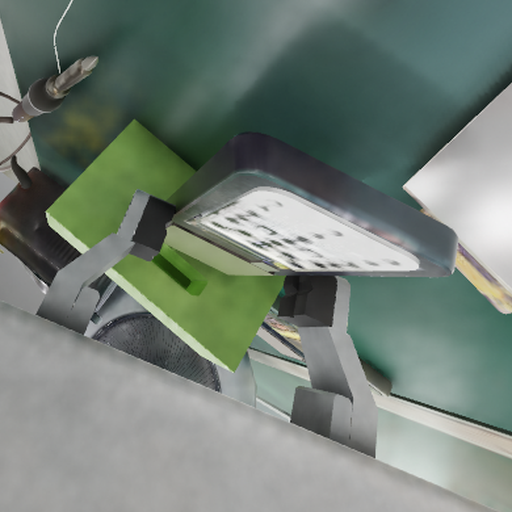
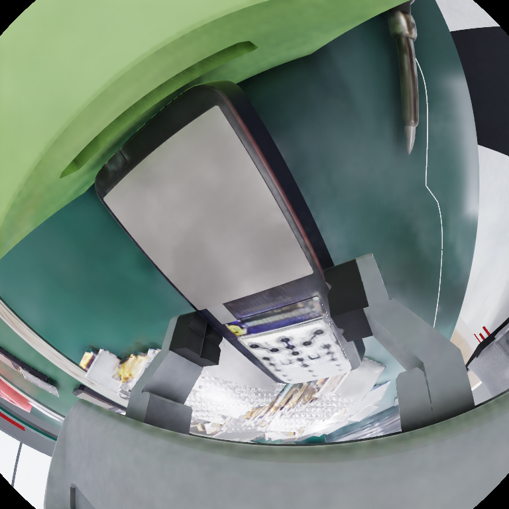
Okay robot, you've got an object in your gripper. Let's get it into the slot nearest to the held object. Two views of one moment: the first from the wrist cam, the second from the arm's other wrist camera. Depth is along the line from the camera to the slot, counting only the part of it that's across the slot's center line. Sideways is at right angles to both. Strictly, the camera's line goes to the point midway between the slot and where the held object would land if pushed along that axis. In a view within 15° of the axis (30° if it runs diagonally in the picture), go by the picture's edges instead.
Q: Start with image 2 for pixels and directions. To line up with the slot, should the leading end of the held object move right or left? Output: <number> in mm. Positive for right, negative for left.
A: +3.7
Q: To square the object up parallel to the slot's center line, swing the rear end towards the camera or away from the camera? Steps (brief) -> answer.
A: If it were straight, the object would be seen about 80° from end-on
It's seen about 76° from end-on
Its rear end leans 80 - 76 = 4° towards the camera, so its leading end points away from the camera
Answer: Away
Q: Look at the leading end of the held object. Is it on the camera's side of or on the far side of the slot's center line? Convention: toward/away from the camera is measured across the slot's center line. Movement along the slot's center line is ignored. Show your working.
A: Image 2: leading end at [144, 127], slot at [147, 102]
Image 1: leading end at [188, 246], slot at [163, 256]
Let g be the gap along the axis, d the offset away from image 2's camera, and s the offset to the right in image 2
s ≈ -3.7 mm
In image 2 it looks 5.4 mm out along the axis: 0.97 g + 0.25 d + 0.01 s = 5.4
In image 1 it looks 13.7 mm out along the axis: 0.26 g + 0.89 d - 0.37 s = 13.7
Solving: g = 2.2 mm, d = 13.2 mm
Answer: Far side
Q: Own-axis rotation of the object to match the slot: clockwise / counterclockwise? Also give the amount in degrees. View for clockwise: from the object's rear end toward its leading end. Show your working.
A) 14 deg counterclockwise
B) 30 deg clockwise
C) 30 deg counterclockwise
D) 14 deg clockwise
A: Across its leading end, its midline runs from [98, 174] to [215, 73]
Matched to the slot, that would run from [88, 179] to [219, 77]
So it's rolled about 14° counterclockwise
Answer: D
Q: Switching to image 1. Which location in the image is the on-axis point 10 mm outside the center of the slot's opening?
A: [168, 255]
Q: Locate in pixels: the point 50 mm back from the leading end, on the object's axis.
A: [219, 237]
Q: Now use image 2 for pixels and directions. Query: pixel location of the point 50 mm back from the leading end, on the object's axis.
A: [243, 267]
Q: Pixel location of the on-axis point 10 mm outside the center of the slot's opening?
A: [171, 139]
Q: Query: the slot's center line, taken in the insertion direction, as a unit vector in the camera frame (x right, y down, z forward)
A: [-0.46, -0.72, -0.52]
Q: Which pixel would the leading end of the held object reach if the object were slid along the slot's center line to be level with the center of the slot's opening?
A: [140, 121]
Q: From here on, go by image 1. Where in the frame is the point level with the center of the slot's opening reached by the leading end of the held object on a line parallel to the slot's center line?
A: [186, 246]
